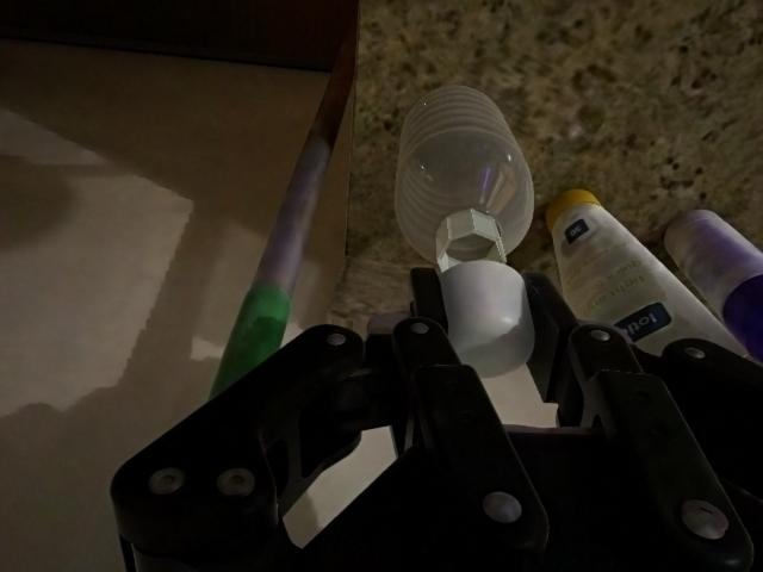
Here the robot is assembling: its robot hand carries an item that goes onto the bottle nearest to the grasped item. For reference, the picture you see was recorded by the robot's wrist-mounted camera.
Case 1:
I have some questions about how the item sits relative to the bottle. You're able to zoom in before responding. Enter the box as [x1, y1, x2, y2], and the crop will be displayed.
[350, 200, 590, 440]
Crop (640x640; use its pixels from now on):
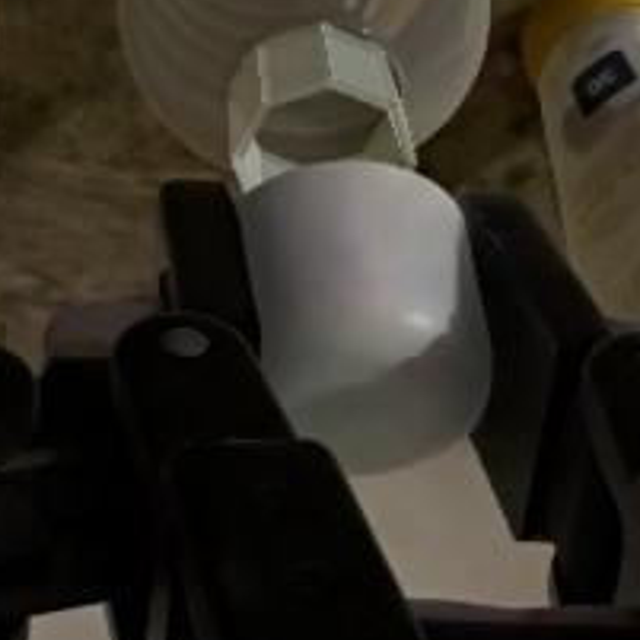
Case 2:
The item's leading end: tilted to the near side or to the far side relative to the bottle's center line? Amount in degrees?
16° to the near side
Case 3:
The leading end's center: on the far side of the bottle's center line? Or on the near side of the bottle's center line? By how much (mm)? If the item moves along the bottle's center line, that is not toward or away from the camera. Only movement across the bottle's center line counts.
1.8 mm to the near side
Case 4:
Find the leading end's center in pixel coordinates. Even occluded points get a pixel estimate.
(337, 253)
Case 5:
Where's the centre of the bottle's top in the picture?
(323, 162)
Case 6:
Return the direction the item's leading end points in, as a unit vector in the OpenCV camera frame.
[0.01, -0.70, 0.71]
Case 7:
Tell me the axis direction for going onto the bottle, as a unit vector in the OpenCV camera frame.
[0.07, -0.49, 0.87]
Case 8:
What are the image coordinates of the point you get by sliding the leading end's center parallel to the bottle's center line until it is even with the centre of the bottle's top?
(322, 149)
